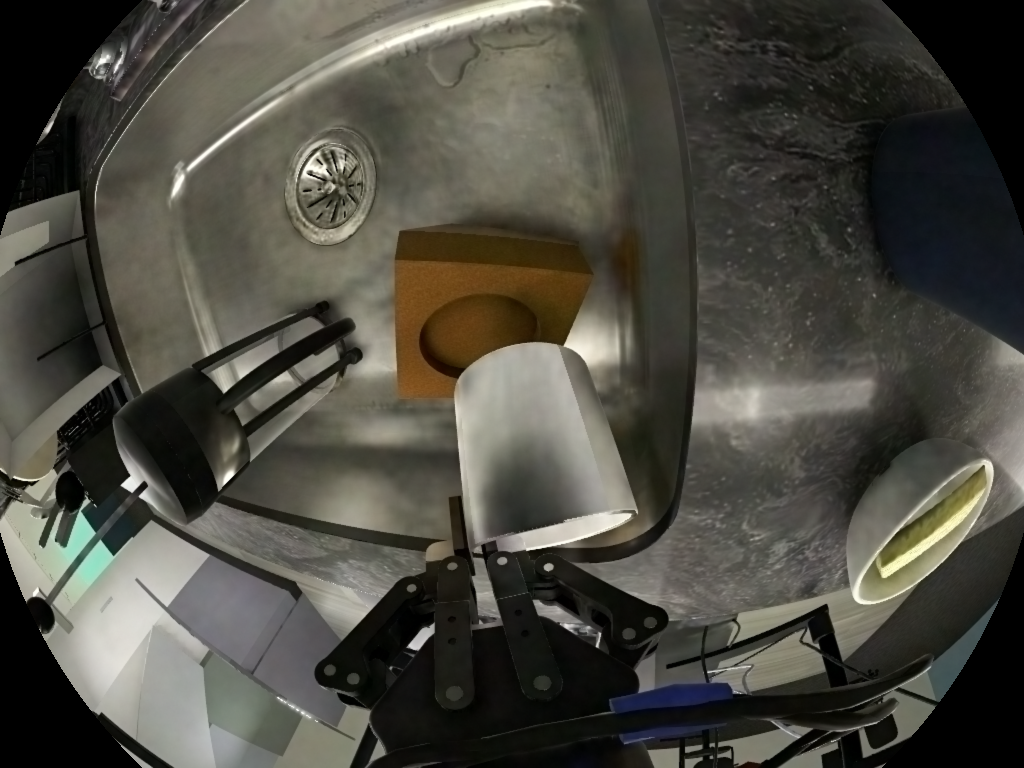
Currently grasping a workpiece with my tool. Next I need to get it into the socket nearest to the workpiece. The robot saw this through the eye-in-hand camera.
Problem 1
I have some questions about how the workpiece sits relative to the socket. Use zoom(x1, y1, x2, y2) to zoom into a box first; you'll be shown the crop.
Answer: zoom(290, 210, 700, 620)
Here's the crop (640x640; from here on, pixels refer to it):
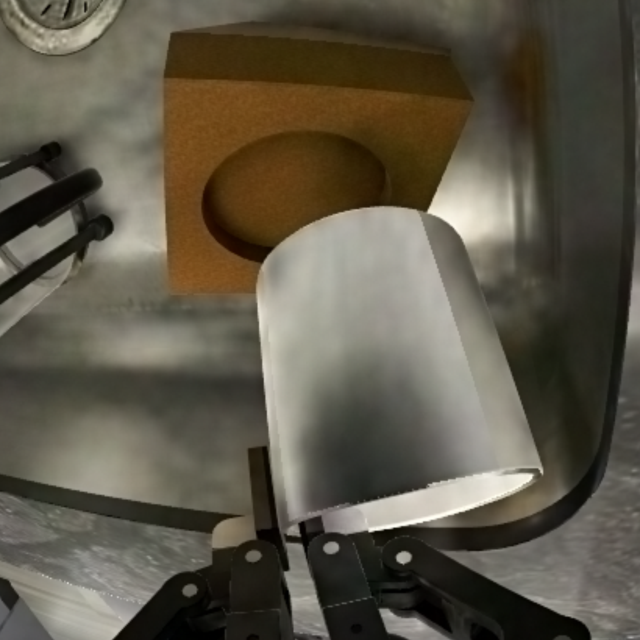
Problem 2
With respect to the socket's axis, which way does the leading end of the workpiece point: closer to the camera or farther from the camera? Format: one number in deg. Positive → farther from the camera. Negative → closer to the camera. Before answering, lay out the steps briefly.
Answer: If it were straight, the workpiece would be seen about 53° from end-on
It's seen about 58° from end-on
Its back end leans 58 - 53 = 5° farther from the camera, so its leading end points closer to the camera
=> -5
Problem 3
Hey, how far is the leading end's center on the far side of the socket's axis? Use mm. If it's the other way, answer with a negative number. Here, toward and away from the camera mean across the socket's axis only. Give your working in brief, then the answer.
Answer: Leading end at [360, 268], socket at [297, 205]
Gap along the axis ≈ 37.7 mm
Pushed straight in, it lands at [344, 195]
Its miss has a component of 1.1 px closer to the camera
Scale that way ≈ 1.7 px/mm
Offset = 1.1 / 1.7 = 0.6 mm
=> -0.6
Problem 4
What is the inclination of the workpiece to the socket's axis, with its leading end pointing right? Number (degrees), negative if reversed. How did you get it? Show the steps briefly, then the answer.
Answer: Leading end at [360, 268]
50 mm back along its center line: [388, 395]
If it were straight, that would be at [387, 390]
The difference has a component of 0.7 px right
At about 3.09 px/mm, that's 0.7 / 3.09 = 0.2 mm
Its back end leans asin(0.2 / 50) = 0° that way
=> 0
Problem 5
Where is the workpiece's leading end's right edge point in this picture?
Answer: [457, 249]
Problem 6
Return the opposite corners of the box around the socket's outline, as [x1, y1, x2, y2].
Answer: [201, 130, 391, 265]
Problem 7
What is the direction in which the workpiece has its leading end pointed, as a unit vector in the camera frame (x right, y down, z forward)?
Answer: [-0.17, -0.83, 0.52]
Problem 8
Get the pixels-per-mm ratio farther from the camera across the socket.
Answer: 1.7
